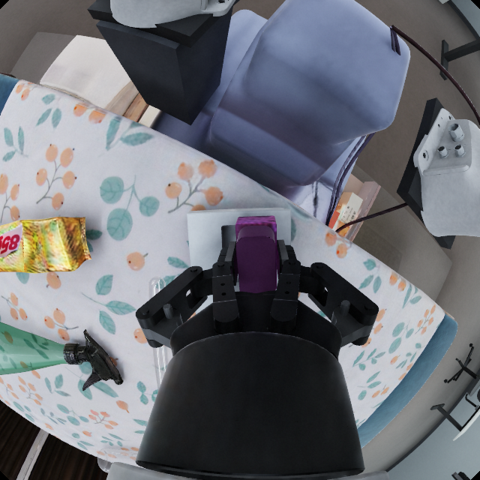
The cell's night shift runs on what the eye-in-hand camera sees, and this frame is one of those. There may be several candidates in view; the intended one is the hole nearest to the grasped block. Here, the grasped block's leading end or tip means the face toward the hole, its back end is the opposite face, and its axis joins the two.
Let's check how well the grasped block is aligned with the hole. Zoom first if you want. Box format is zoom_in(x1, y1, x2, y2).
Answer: zoom_in(180, 160, 330, 310)
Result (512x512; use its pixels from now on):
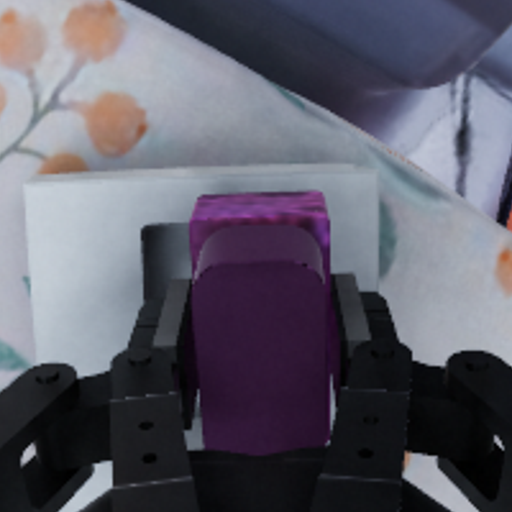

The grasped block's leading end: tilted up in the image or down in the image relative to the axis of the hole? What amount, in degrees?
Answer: up, 12°

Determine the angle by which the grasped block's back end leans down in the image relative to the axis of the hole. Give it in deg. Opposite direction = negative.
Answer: 12

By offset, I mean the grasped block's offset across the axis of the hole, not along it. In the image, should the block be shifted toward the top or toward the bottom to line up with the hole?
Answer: Toward the bottom

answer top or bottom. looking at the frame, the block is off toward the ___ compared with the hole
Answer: top

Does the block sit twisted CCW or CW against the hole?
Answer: It sits twisted 3° CCW.

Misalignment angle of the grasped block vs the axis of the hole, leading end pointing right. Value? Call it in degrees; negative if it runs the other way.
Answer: 13

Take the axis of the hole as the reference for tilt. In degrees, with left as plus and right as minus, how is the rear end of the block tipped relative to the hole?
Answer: +13°
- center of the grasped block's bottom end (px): [265, 307]
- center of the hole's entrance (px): [208, 339]
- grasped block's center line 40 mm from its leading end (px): [262, 385]
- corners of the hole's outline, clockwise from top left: [140, 224], [268, 218], [270, 443], [151, 453]
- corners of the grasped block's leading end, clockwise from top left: [195, 194], [324, 189], [326, 407], [212, 409]
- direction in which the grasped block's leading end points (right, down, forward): [0.08, -0.39, 0.92]
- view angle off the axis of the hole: 18°
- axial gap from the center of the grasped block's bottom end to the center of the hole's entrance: 10 mm
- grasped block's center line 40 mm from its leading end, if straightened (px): [305, 349]
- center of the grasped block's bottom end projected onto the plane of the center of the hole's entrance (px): [257, 298]
